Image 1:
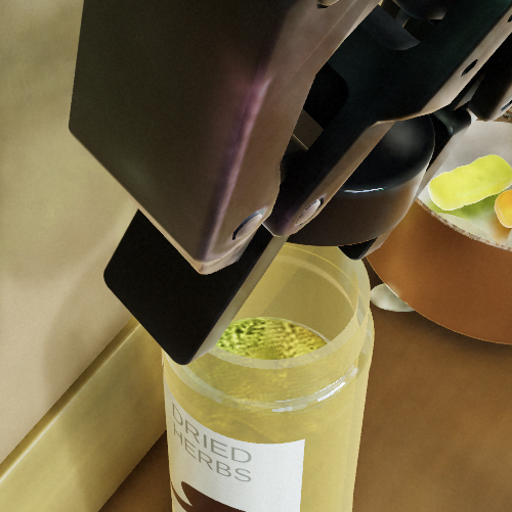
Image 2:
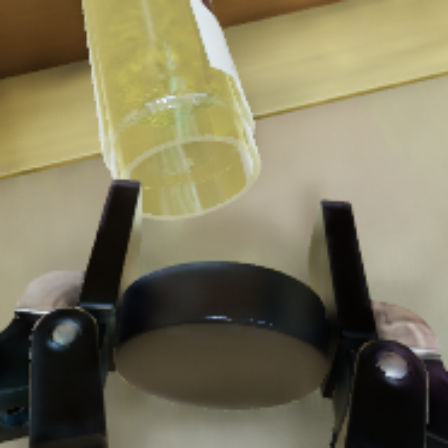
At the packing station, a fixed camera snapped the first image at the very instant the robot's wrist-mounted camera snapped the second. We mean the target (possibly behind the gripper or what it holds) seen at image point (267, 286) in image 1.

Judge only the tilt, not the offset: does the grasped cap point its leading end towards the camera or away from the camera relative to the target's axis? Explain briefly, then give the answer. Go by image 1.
If it were straight, the grasped cap would be seen about 45° from end-on
It's seen about 54° from end-on
Its tail end leans 54 - 45 = 9° away from the camera, so its leading end points towards the camera
So: towards
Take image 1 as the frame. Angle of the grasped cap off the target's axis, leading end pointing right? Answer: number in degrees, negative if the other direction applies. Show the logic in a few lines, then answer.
Leading end at (286, 157)
10 mm back along its center line: (303, 110)
If it were straight, that would be at (288, 114)
The difference has a component of 14.8 px right
At about 6.16 px/mm, that's 14.8 / 6.16 = 2.4 mm
Its tail end leans asin(2.4 / 10) = 14° that way, so its leading end points left
So: -14
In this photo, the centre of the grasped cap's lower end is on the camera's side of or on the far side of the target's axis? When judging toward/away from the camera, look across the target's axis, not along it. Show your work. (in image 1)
Image 1: leading end at (286, 157), target at (267, 286)
Image 2: leading end at (221, 314), target at (189, 181)
Let g be the gap along the axis, d the offset away from image 1's camera, and s the offset to the right in image 1
s ≈ 2.5 mm
In image 1 it looks 21.9 mm out along the axis: 0.63 g + 0.78 d - 0.01 s = 21.9
In image 2 it looks -0.2 mm across the axis (right is positive): -0.87 d - 0.5 s = -0.2
Solving: g = 36.3 mm, d = -1.2 mm
So: camera's side
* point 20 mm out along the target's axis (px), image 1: (269, 215)
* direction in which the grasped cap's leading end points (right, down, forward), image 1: [-0.20, 0.74, 0.65]
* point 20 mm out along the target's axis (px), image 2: (206, 251)
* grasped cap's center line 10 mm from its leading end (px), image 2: (220, 361)
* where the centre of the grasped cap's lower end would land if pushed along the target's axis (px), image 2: (187, 175)
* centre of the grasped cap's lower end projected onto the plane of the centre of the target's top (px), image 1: (280, 291)
